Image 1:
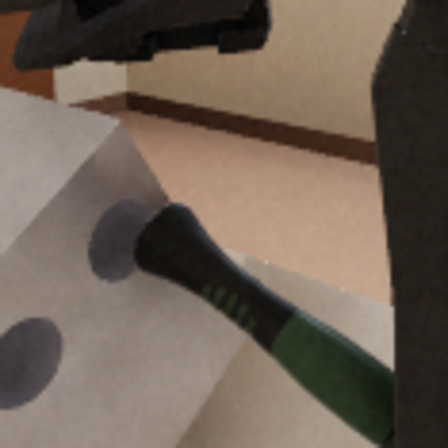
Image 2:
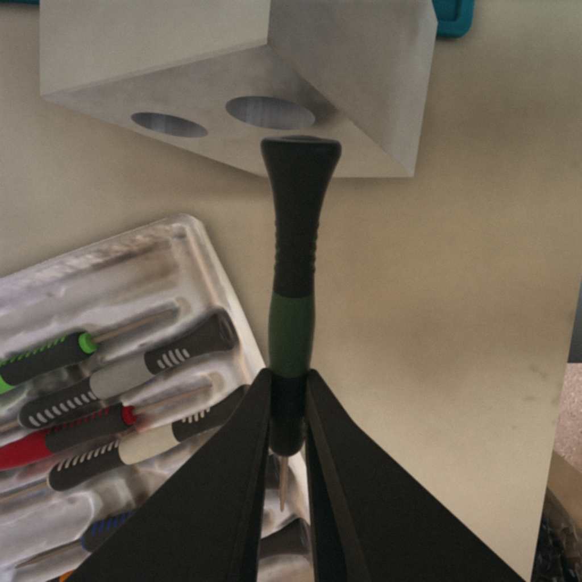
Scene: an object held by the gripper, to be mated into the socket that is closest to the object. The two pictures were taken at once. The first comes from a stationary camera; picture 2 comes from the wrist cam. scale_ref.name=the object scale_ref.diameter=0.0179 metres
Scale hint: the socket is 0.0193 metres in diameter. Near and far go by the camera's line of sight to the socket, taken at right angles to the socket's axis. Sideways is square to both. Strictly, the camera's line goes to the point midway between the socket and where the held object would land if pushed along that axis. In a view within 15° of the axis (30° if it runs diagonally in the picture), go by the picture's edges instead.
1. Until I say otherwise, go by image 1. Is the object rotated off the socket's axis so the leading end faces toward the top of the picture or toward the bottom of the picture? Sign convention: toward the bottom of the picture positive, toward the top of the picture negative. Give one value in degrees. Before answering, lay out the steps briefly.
Leading end at x=156, y=231
50 mm back along its center line: x=340, y=374
If it were straight, that would be at x=349, y=312
The difference has a component of 62.4 px toward the bottom of the picture
At about 5.51 px/mm, that's 62.4 / 5.51 = 11.3 mm
Its tail end leans asin(11.3 / 50) = 13° that way, so its leading end points toward the top of the picture
Answer: -13
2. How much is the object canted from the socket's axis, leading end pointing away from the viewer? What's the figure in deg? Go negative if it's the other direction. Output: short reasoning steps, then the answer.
If it were straight, the object would be seen about 49° from end-on
It's seen about 63° from end-on
Its tail end leans 63 - 49 = 14° away from the viewer, so its leading end points toward the viewer
Answer: -14
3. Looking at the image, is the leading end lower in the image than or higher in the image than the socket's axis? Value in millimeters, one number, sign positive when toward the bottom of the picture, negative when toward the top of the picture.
-4.8
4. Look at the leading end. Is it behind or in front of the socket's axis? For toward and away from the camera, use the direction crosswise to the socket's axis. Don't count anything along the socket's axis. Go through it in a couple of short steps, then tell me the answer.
Image 1: leading end at x=156, y=231, socket at x=122, y=240
Image 2: leading end at x=301, y=134, socket at x=270, y=115
Let g be the gap along the axis, d the offset away from image 1's camera, and s the offset downward in image 1
s ≈ -4.8 mm
In image 1 it looks 6.1 mm out along the axis: 0.72 g + 0.69 d + 0.01 s = 6.1
In image 2 it looks 7.0 mm across the axis (right is positive): 0.86 d - 0.51 s = 7.0
Solving: g = 3.5 mm, d = 5.3 mm
Answer: behind
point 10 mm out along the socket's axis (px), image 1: x=153, y=254
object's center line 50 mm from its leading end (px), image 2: x=291, y=327
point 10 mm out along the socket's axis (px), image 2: x=266, y=163
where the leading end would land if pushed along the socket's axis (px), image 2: x=303, y=117
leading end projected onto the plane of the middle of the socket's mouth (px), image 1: x=145, y=227
